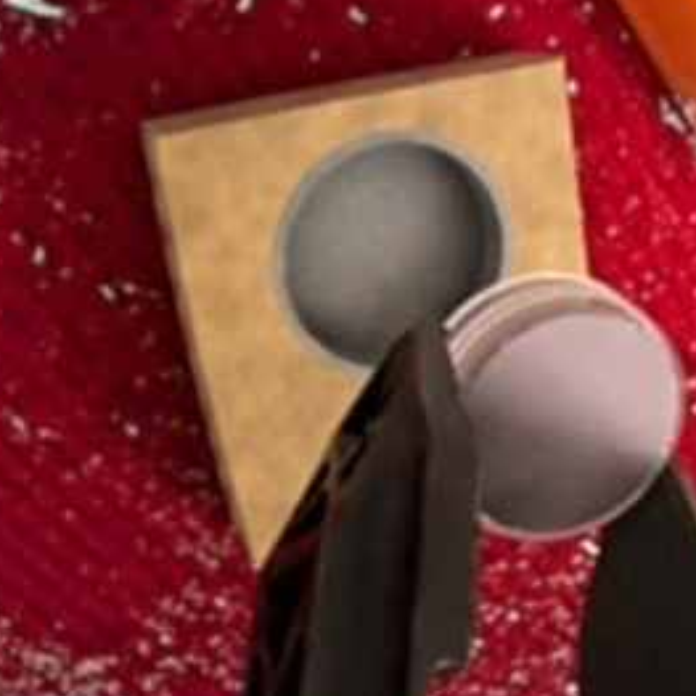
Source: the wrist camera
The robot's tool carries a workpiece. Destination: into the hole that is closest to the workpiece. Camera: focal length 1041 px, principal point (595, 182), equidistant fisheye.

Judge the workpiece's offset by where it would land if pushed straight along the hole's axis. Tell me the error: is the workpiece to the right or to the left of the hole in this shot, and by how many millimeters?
To the right, 9.1 millimeters

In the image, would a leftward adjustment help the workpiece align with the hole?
Yes

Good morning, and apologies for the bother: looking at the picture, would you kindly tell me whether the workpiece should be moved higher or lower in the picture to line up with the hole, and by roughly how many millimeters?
Higher, by 13.5 mm

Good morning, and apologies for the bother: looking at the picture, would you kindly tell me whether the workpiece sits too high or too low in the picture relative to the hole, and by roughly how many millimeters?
Too low, by 13.5 mm

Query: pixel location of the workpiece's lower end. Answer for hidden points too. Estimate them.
(533, 389)

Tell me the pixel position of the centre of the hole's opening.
(396, 257)

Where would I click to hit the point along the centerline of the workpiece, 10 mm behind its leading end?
(559, 417)

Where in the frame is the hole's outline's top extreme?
(392, 140)

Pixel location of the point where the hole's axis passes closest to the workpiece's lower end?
(475, 313)

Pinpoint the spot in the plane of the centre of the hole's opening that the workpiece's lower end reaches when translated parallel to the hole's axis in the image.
(447, 323)
